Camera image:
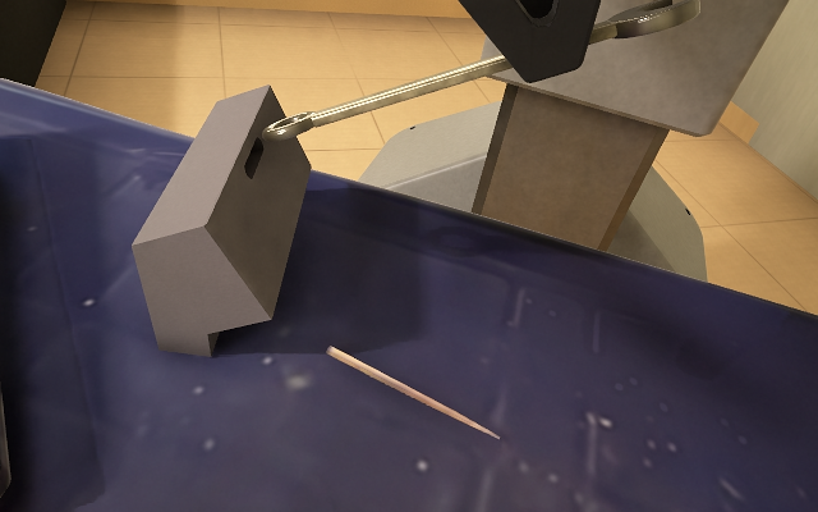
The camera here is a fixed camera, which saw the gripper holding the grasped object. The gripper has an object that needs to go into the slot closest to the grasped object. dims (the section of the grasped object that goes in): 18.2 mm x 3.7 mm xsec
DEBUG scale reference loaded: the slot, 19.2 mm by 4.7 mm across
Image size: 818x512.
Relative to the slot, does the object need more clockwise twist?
No.
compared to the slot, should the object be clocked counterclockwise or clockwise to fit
counterclockwise
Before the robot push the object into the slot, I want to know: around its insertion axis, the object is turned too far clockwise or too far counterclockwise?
Too far clockwise
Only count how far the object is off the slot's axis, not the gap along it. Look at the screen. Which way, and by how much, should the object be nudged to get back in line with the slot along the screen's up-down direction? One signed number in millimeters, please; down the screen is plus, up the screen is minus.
+5.5 mm
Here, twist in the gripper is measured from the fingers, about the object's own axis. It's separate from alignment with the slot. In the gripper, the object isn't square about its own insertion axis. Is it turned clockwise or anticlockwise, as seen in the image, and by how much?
clockwise, 15°
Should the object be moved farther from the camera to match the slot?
No
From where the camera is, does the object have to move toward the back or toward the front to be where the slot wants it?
front
